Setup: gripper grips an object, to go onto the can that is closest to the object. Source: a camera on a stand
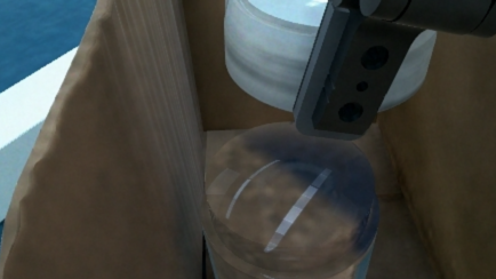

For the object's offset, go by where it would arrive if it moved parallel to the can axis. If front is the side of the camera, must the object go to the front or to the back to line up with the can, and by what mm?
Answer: To the front, 30.3 mm.
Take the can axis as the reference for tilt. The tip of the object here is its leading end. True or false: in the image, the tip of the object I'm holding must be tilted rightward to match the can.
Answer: True
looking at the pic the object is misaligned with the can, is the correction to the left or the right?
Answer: to the left
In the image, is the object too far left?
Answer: No
